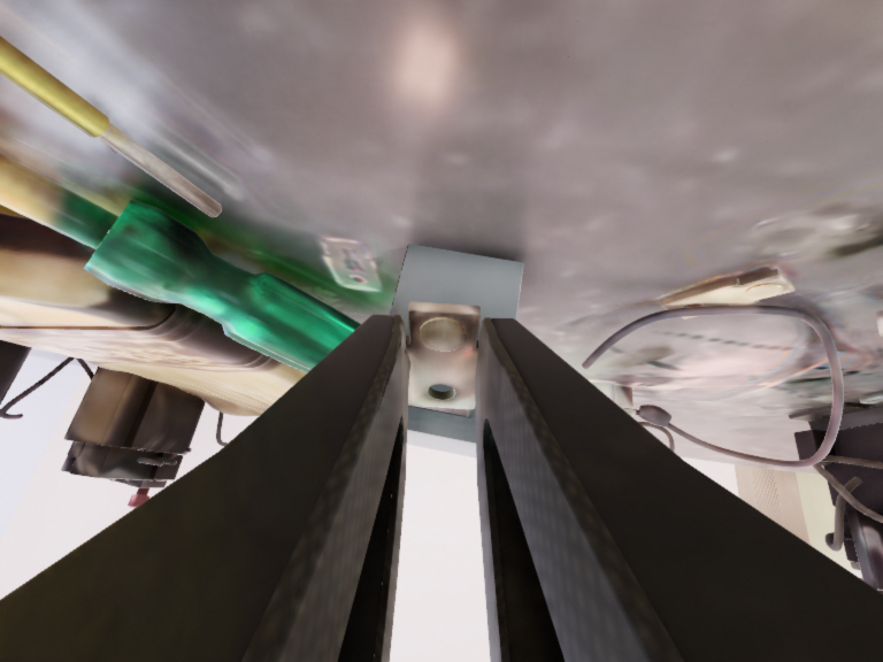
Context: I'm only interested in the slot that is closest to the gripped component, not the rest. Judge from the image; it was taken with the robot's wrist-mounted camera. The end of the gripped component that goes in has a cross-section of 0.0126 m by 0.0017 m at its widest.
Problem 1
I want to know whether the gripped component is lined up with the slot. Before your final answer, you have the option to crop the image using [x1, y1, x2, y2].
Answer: [350, 280, 540, 470]
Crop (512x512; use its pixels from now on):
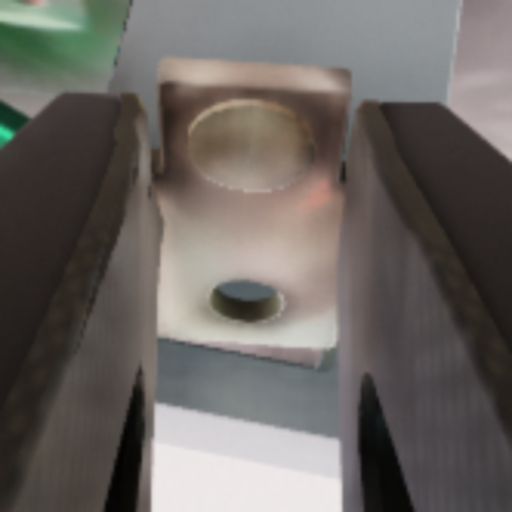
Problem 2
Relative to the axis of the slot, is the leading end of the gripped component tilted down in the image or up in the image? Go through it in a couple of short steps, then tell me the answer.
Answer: Leading end at (244, 334)
20 mm back along its center line: (252, 145)
If it were straight, that would be at (246, 255)
The difference has a component of 116.5 px up in the image
At about 17.55 px/mm, that's 116.5 / 17.55 = 6.6 mm
Its rear end leans asin(6.6 / 20) = 19° that way, so its leading end points down in the image
Answer: Down
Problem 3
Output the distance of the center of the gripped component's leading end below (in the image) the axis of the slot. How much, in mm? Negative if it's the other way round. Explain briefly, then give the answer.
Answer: Leading end at (244, 334), slot at (238, 333)
Gap along the axis ≈ 9.6 mm
Pushed straight in, it lands at (244, 359)
Its miss has a component of 25.6 px down in the image
Scale that way ≈ 12.74 px/mm
Offset = 25.6 / 12.74 = 2.0 mm
Answer: 2.0
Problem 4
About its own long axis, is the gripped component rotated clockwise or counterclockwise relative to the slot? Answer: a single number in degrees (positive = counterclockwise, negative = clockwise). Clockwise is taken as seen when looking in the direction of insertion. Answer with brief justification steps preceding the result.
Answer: Across its leading end, its midline runs from (155, 327) to (333, 340)
Matched to the slot, that would run from (157, 318) to (333, 349)
So it's rolled about 7° counterclockwise
Answer: 7
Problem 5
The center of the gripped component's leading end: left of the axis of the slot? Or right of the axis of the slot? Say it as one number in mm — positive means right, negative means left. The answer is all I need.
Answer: 0.5
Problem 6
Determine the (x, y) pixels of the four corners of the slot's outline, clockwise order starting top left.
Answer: (157, 299), (326, 331), (320, 369), (149, 335)
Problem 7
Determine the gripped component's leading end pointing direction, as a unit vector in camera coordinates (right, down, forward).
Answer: [-0.02, 0.67, 0.75]
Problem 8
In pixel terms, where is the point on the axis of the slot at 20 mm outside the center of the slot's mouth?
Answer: (237, 266)
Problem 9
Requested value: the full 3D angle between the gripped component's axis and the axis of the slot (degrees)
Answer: 19 degrees
